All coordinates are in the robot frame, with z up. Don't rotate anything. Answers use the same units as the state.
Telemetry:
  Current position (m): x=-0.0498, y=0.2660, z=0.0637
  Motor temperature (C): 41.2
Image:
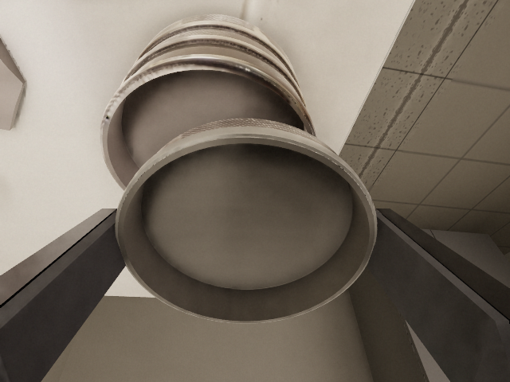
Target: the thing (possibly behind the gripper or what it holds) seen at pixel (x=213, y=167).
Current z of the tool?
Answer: 0.0637
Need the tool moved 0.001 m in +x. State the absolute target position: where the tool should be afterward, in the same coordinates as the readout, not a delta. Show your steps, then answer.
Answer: Now at x=-0.0498, y=0.2660, z=0.0637
Move by x=0.0010, y=0.0000, z=0.0000
x: -0.0498 + 0.0010 = -0.0488
y: 0.2660 + 0.0000 = 0.2660
z: 0.0637 + 0.0000 = 0.0637
So: x=-0.0488, y=0.2660, z=0.0637
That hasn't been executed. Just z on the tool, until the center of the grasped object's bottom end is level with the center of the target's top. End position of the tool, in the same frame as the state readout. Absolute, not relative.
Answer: x=-0.0498, y=0.2660, z=0.0472
